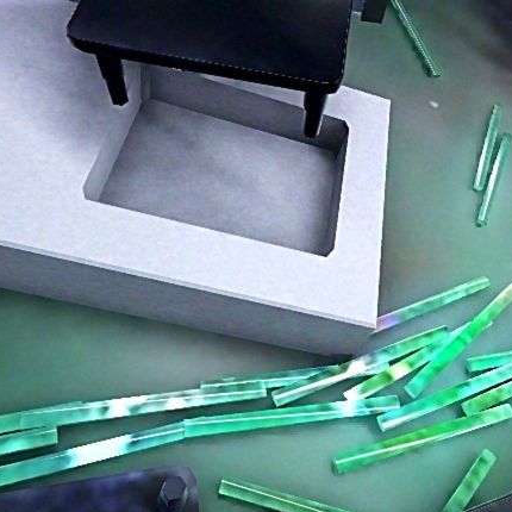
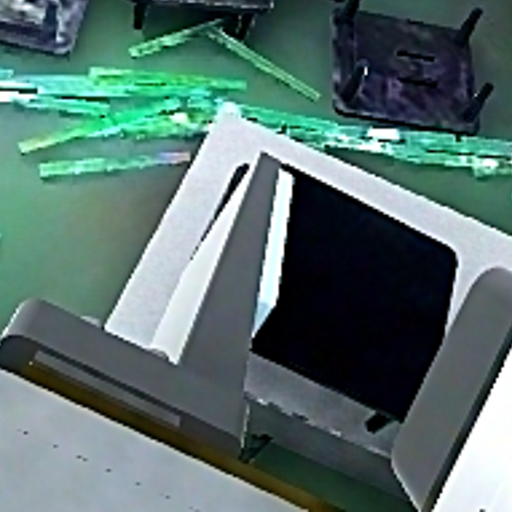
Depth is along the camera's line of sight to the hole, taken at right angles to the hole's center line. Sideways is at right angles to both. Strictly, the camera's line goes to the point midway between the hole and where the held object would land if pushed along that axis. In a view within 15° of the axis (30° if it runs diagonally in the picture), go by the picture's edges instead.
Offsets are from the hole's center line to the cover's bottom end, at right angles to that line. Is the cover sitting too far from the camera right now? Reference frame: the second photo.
No
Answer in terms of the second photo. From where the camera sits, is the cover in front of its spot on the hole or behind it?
in front
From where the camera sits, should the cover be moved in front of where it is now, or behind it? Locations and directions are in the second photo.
behind
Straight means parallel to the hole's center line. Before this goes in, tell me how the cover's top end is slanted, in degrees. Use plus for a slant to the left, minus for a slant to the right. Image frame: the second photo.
-7°
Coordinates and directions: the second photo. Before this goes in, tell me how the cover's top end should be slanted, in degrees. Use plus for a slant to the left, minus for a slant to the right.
+7°
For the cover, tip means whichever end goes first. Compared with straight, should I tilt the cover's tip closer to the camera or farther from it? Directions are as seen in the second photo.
Farther from the camera.
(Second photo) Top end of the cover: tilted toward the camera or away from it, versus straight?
Away
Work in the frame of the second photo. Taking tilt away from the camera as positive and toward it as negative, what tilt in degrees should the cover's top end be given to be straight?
-5°
